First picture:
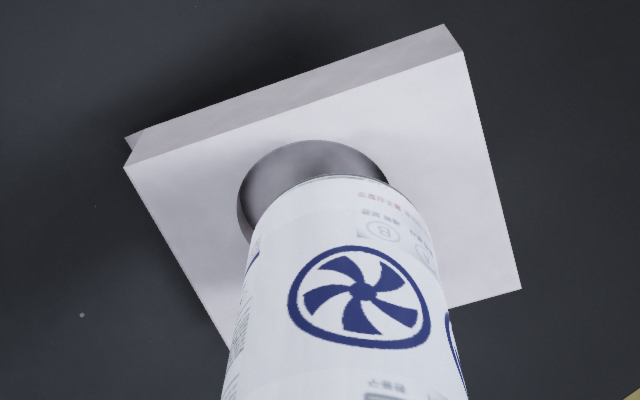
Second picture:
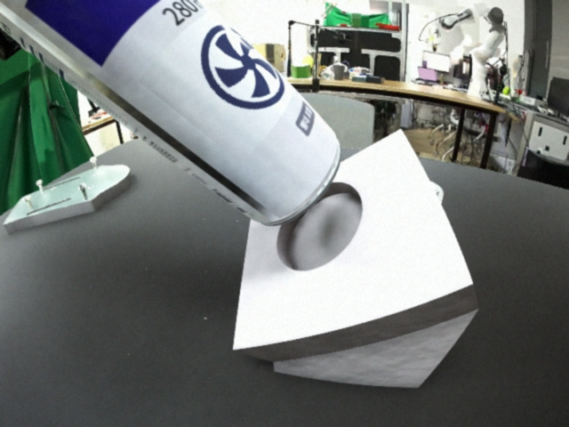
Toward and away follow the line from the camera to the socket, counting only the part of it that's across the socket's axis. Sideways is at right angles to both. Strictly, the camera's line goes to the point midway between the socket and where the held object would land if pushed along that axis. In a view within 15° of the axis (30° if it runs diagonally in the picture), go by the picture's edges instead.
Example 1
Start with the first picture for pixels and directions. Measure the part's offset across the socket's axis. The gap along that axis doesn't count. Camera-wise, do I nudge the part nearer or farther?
farther
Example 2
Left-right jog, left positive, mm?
9 mm
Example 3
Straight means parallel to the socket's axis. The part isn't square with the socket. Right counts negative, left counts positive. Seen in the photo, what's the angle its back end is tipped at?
2°
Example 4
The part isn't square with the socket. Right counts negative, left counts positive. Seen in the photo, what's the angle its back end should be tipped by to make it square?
-2°
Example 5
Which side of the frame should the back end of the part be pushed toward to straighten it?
Right
